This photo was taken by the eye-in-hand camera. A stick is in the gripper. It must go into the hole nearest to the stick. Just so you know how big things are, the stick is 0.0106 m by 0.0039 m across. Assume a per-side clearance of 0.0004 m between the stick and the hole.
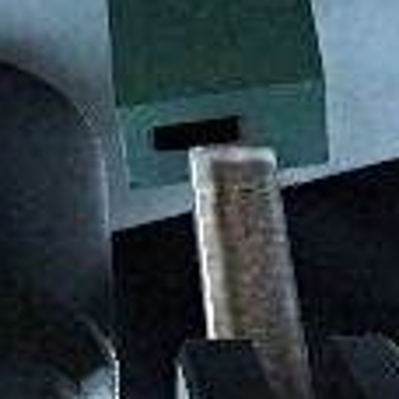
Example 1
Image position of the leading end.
(229, 153)

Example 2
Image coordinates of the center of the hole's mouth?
(197, 134)

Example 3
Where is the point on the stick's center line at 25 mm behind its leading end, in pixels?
(252, 313)

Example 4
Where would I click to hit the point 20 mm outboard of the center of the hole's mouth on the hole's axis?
(212, 252)

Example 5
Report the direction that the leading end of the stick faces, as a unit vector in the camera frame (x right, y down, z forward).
[0.00, -0.80, 0.60]

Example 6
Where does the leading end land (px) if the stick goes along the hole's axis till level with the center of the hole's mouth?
(223, 107)

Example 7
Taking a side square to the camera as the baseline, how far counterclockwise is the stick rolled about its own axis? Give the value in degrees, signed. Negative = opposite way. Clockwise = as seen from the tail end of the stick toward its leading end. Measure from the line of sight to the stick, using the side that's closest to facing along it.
-12.1

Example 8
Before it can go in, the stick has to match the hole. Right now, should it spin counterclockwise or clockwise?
counterclockwise

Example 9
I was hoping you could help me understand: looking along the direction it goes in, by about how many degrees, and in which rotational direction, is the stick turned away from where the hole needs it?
11.0° clockwise

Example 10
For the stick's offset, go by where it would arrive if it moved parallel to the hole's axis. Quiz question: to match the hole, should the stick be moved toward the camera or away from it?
Away from it

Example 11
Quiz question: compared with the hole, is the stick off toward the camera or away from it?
Toward it

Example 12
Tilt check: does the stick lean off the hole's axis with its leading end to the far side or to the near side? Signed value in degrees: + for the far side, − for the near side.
-0.7
